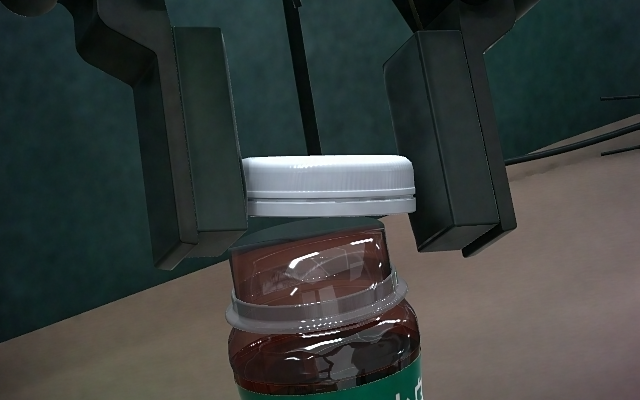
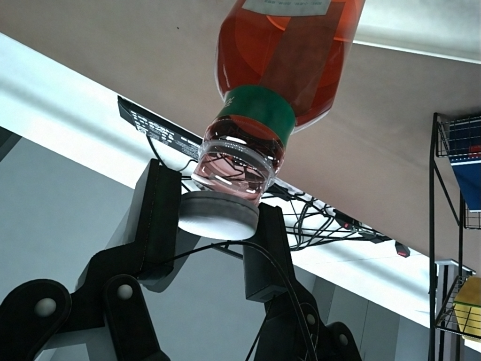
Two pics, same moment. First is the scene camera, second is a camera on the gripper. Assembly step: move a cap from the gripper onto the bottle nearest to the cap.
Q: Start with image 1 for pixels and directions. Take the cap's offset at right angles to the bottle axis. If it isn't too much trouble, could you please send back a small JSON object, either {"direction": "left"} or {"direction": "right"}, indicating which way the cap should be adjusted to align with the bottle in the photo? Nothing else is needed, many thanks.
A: {"direction": "left"}
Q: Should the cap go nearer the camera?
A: No
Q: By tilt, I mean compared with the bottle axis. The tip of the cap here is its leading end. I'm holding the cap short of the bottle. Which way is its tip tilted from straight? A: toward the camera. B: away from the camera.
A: A
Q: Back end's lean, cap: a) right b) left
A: a
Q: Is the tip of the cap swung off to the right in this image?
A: No.
